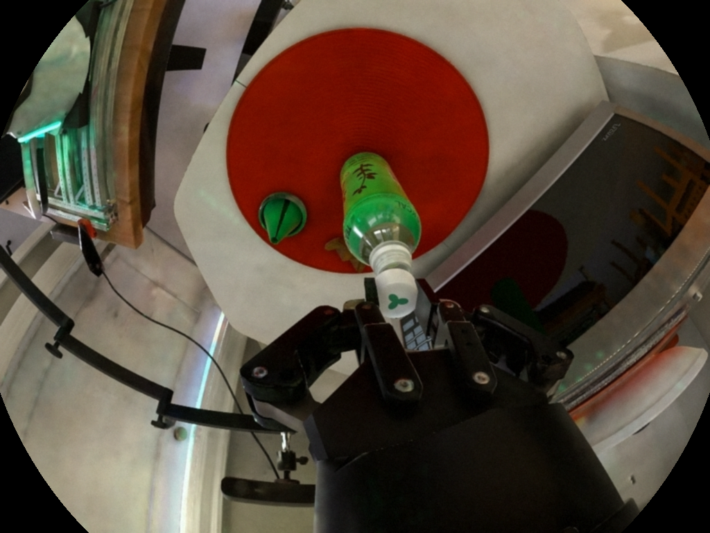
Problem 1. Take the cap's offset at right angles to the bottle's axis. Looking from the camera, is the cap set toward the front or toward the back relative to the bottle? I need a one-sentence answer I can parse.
It is set toward the back.
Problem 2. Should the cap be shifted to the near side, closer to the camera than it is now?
Yes
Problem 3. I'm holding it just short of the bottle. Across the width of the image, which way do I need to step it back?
To the right.
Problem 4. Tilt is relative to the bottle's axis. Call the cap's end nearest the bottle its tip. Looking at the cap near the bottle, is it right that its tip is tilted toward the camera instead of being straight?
No
